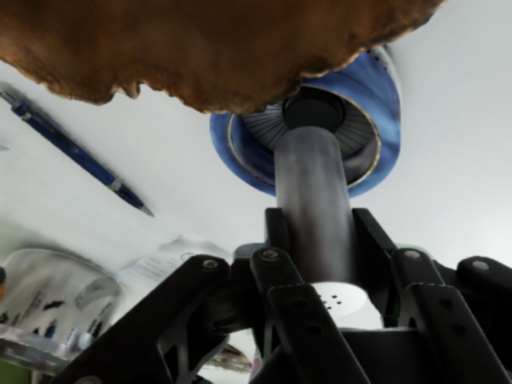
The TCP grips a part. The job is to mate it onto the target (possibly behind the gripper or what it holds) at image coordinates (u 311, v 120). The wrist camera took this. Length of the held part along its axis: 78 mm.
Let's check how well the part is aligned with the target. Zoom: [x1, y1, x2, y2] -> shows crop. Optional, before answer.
[180, 50, 490, 360]
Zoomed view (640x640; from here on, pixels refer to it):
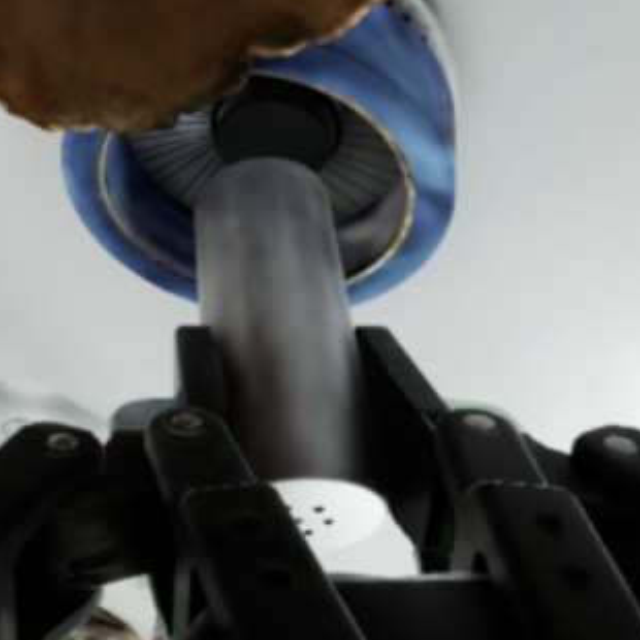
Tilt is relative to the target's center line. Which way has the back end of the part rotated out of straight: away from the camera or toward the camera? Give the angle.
Toward the camera, 3°
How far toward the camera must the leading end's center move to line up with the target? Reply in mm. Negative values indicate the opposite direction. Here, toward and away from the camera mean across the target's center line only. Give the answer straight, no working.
1.5
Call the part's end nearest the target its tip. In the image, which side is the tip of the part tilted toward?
Left
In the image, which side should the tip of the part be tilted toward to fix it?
Right
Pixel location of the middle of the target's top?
(272, 146)
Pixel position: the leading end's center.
(261, 208)
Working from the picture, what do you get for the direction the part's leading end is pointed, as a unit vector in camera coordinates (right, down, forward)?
[0.00, -0.76, 0.64]
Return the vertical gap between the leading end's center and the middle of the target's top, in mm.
20.2
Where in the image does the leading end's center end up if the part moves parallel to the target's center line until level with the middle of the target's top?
(272, 150)
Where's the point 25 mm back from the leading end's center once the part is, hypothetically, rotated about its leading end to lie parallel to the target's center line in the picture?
(245, 290)
